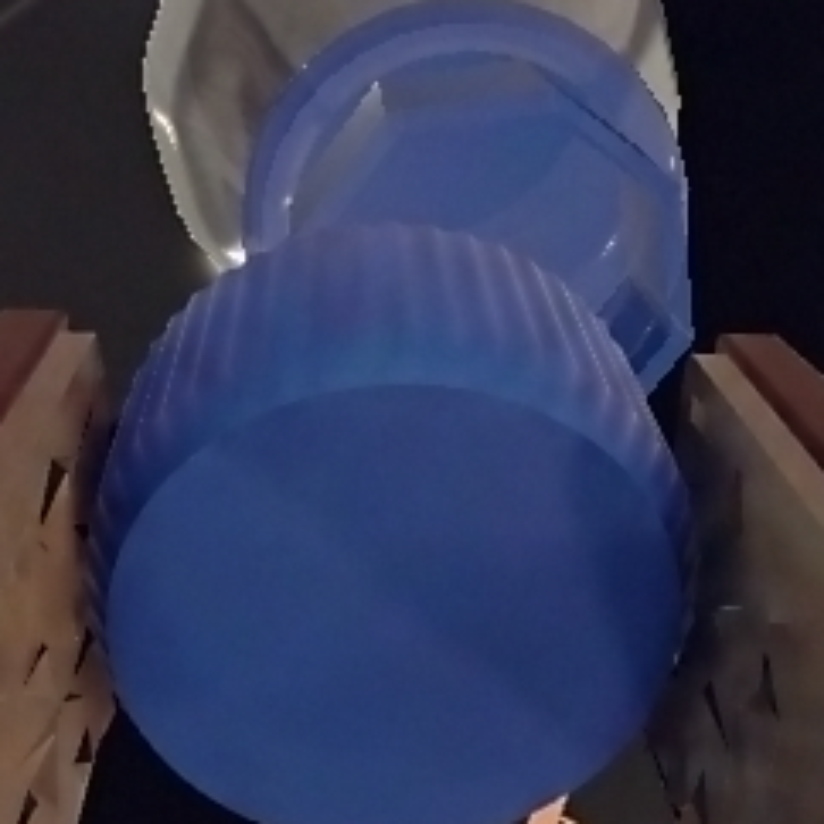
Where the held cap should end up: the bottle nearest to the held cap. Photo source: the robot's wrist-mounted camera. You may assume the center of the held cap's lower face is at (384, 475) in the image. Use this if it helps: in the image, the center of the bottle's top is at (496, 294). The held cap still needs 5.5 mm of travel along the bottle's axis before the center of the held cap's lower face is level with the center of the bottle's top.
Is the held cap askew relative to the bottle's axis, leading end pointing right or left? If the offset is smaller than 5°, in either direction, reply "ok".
ok
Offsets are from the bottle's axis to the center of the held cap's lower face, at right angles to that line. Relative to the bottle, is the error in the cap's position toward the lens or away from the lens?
Away from the lens
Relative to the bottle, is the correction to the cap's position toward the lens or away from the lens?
Toward the lens
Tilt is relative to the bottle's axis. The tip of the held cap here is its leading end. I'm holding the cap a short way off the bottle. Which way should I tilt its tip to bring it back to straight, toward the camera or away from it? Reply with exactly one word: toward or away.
away
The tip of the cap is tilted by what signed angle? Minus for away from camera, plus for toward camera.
+3.7°
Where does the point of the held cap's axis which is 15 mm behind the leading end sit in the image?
(395, 633)
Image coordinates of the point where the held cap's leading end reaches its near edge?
(322, 228)
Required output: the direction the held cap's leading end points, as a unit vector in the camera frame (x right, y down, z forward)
[0.02, -0.43, 0.90]
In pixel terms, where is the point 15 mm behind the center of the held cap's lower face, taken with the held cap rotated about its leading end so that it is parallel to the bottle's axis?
(396, 615)
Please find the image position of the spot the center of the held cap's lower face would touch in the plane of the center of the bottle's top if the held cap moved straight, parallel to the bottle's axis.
(380, 435)
